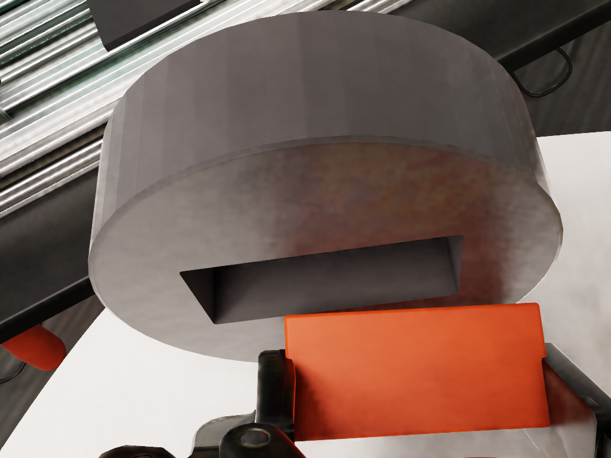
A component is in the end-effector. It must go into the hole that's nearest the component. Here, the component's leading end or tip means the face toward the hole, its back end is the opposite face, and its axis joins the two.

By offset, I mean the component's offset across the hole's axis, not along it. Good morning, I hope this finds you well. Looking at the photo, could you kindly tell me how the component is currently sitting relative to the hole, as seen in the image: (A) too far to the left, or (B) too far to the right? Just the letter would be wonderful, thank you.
B

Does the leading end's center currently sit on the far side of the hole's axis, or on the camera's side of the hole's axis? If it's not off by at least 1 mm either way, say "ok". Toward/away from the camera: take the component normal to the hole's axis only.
Far side

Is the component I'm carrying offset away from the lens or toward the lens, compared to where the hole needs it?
It's offset away from the lens.

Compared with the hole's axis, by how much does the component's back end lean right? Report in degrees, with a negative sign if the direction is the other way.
-3

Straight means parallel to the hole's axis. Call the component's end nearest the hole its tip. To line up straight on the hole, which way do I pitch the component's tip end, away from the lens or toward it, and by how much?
Away from the lens, 16°

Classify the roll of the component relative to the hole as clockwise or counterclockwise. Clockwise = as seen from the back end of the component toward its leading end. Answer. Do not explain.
Clockwise

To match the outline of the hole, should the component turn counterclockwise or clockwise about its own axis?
Counterclockwise

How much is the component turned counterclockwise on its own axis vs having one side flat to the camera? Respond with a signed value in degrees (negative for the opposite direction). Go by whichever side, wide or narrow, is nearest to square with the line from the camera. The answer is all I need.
-10
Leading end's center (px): (403, 316)
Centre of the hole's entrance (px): (326, 283)
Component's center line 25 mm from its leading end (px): (413, 421)
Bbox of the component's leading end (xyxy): [283, 301, 540, 329]
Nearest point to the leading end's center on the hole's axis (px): (328, 299)
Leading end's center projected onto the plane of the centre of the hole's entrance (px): (401, 301)
